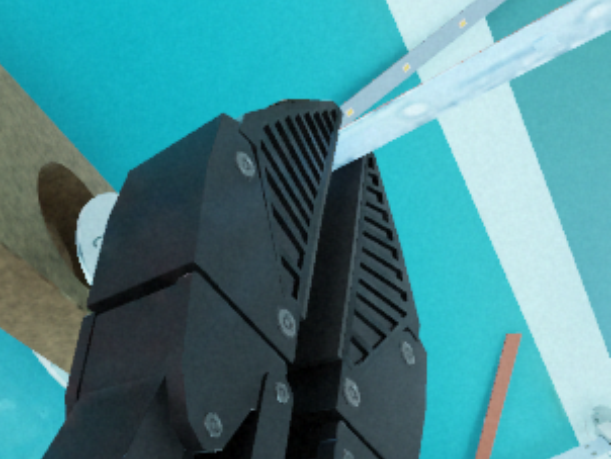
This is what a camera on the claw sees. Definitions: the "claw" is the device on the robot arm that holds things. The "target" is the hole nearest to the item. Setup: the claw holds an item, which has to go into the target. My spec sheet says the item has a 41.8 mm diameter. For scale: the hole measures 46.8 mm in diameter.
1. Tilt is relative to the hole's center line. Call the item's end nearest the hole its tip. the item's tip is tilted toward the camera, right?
no

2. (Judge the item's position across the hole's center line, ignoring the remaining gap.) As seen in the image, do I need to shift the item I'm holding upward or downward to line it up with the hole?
upward

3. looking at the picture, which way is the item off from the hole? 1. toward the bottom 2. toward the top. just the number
1
